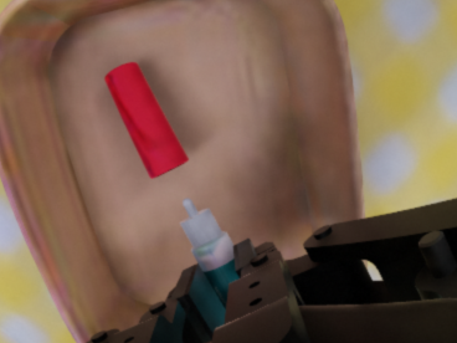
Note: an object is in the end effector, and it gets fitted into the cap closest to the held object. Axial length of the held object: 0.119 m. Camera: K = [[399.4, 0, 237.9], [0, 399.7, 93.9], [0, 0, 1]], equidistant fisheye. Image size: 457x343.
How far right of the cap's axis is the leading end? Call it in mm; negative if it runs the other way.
-0.1
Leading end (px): [185, 198]
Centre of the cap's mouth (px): [170, 169]
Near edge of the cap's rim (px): [170, 169]
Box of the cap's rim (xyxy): [154, 161, 186, 178]
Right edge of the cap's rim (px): [186, 161]
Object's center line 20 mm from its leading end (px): [210, 244]
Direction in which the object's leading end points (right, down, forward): [-0.47, -0.87, 0.13]
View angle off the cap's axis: 88.5°
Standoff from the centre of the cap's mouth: 12.0 mm
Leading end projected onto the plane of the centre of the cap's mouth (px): [170, 169]
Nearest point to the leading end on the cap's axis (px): [185, 198]
